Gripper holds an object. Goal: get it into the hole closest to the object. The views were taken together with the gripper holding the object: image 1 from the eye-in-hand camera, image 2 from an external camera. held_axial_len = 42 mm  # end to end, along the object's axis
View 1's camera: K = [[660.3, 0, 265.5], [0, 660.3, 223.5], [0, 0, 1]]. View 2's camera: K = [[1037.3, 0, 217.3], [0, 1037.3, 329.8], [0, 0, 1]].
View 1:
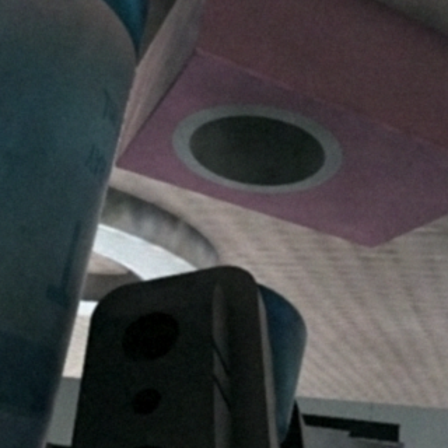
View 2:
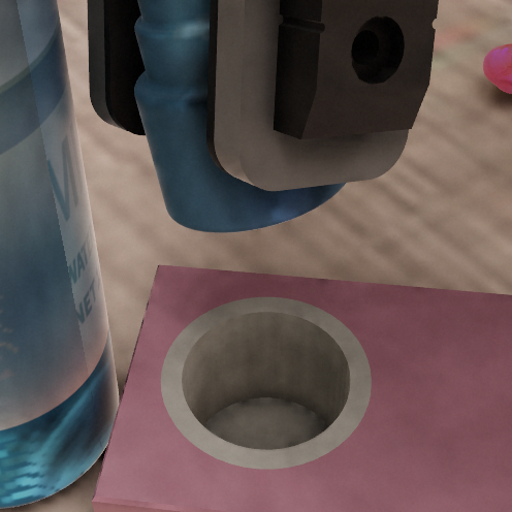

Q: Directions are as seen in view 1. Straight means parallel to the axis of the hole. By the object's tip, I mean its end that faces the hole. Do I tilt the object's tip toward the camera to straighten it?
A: Yes.
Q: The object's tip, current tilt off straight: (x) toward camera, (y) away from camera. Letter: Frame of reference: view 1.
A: y
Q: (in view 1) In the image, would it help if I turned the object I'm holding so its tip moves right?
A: No
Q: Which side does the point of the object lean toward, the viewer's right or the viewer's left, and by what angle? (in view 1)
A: The viewer's right, 7°
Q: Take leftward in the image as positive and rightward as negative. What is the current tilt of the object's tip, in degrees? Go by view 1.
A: -7°
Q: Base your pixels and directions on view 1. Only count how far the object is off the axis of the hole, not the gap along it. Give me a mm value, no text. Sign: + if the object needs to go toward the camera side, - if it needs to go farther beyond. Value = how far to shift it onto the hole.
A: -4.1
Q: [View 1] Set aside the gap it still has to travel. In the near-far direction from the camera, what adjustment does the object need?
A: Move it farther from the camera.
